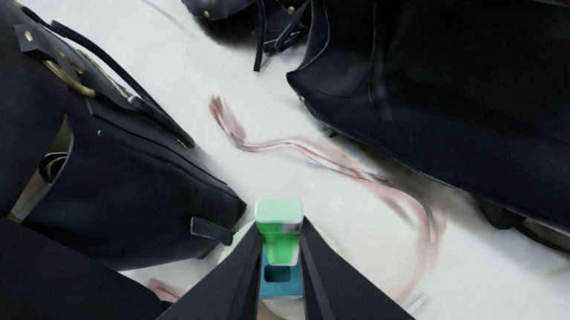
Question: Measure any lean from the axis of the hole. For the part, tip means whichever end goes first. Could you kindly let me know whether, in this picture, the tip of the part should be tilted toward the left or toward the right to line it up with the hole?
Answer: The tip should be tilted toward the left.
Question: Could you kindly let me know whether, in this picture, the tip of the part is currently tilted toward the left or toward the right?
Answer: The tip is tilted toward the right.
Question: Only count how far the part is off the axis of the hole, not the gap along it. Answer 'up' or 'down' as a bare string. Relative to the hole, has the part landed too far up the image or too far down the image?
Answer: up
